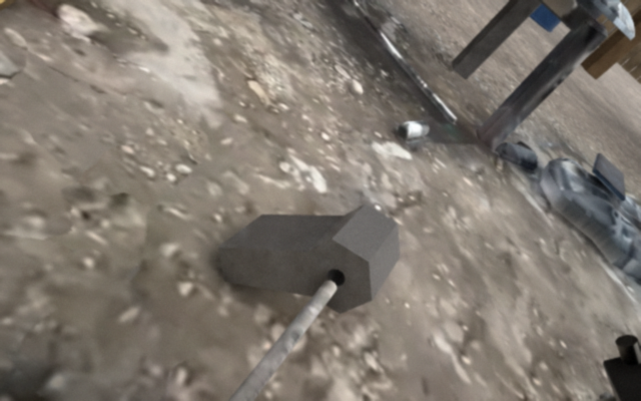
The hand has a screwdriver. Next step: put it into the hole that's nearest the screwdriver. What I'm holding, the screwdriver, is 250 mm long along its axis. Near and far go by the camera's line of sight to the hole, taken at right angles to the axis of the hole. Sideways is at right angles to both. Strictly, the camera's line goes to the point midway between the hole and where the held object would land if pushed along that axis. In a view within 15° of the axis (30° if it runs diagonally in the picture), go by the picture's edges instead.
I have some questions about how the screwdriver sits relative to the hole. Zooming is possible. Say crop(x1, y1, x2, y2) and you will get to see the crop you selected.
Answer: crop(280, 230, 390, 340)
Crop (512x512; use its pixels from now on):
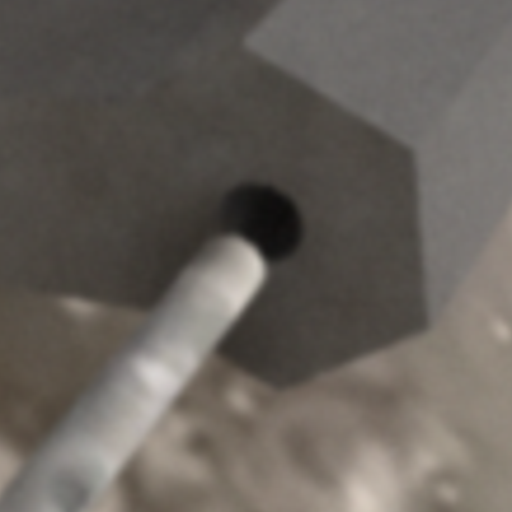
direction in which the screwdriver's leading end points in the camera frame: [0.39, -0.33, 0.86]
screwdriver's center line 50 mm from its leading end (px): (53, 485)
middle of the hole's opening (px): (260, 222)

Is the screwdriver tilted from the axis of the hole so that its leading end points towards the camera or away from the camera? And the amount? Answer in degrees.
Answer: 0°
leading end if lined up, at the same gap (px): (250, 234)
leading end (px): (233, 265)

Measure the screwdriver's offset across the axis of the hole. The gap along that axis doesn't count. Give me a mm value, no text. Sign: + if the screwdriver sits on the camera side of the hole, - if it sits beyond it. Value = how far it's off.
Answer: -5

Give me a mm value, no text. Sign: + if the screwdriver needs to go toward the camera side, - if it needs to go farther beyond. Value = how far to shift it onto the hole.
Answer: 5
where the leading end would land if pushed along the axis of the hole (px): (243, 252)
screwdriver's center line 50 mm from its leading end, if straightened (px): (51, 487)
